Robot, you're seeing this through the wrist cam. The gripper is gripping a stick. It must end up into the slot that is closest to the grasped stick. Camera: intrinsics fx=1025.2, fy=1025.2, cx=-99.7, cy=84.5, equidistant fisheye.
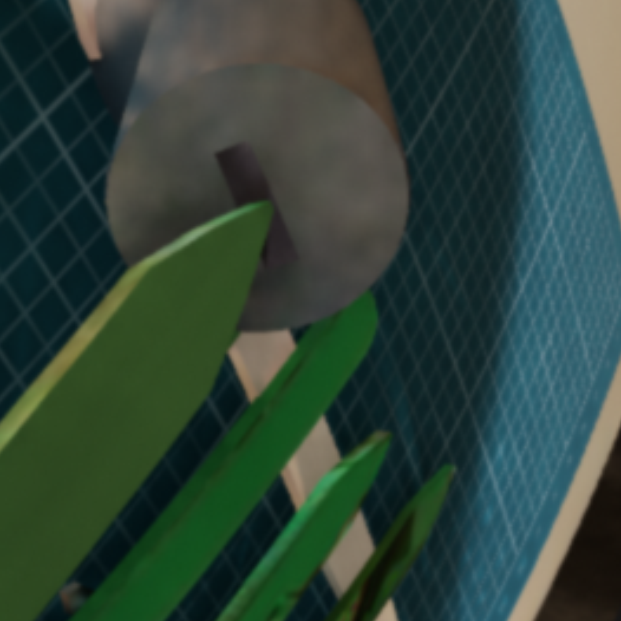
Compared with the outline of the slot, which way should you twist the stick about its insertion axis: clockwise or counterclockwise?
Twist it clockwise.

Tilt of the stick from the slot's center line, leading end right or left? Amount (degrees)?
right, 25°

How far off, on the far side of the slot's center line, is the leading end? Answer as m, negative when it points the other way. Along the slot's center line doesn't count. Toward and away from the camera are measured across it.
-0.0006

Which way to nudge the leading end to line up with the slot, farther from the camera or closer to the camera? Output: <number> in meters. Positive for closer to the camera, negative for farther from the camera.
-0.0006

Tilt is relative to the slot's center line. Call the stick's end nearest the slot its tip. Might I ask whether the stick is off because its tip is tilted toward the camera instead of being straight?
Yes

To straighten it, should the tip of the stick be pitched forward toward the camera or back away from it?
The tip should be pitched back away from the camera.
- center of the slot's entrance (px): (257, 207)
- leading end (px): (262, 206)
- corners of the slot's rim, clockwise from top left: (212, 153), (248, 139), (299, 259), (264, 270)
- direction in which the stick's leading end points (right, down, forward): [0.65, -0.50, 0.57]

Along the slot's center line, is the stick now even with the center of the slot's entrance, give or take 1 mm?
yes
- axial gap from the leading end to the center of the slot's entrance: 0.0008 m
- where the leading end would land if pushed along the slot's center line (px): (262, 201)
